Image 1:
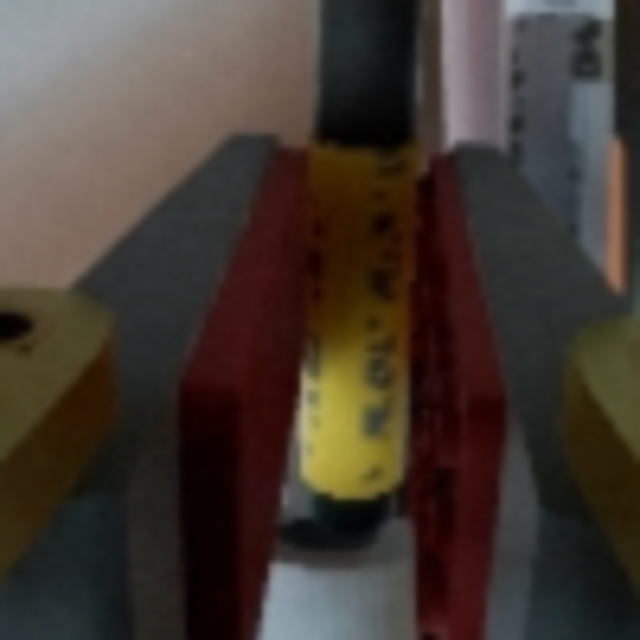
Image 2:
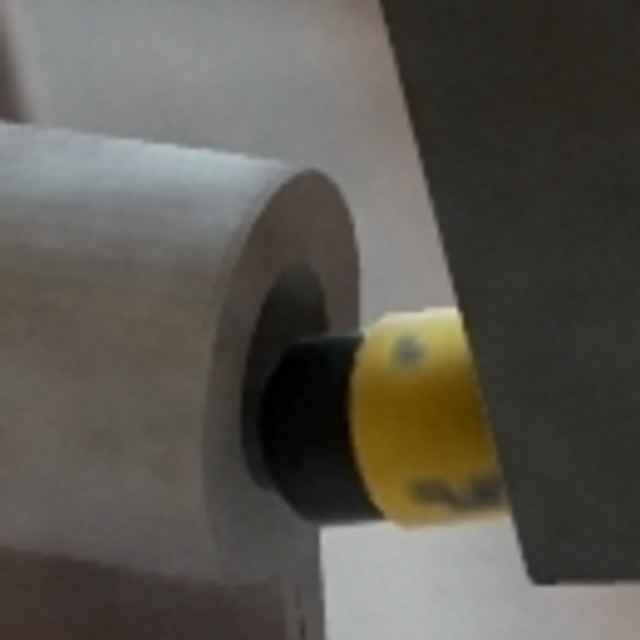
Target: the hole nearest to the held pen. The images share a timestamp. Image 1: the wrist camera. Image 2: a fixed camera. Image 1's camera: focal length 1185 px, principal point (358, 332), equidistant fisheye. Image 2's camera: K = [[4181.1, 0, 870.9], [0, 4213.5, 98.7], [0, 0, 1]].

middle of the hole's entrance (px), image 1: (326, 534)
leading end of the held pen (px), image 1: (350, 517)
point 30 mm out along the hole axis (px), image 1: (337, 239)
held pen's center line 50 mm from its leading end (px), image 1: (368, 30)
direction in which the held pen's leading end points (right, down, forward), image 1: [-0.04, 0.90, 0.43]
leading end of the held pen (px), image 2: (293, 435)
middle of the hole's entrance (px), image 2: (285, 376)
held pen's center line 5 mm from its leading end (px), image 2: (389, 424)
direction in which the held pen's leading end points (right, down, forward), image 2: [-0.94, 0.13, 0.33]
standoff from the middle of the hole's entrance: 0.001 m
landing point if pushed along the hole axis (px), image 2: (267, 431)
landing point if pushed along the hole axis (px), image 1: (349, 529)

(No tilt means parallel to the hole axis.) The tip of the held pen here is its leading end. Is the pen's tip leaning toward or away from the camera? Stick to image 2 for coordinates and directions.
It's leaning away from the camera.

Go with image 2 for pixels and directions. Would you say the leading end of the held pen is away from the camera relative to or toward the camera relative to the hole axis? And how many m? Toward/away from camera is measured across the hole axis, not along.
toward, 0.001 m

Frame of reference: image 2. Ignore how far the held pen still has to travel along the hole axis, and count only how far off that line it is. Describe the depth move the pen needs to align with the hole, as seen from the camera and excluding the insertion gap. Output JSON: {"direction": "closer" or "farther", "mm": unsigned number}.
{"direction": "farther", "mm": 1}

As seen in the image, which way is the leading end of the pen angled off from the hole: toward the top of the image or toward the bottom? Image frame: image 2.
bottom

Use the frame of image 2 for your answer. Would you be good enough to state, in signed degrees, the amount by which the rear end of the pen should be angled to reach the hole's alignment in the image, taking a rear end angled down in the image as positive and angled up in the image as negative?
+13.8°
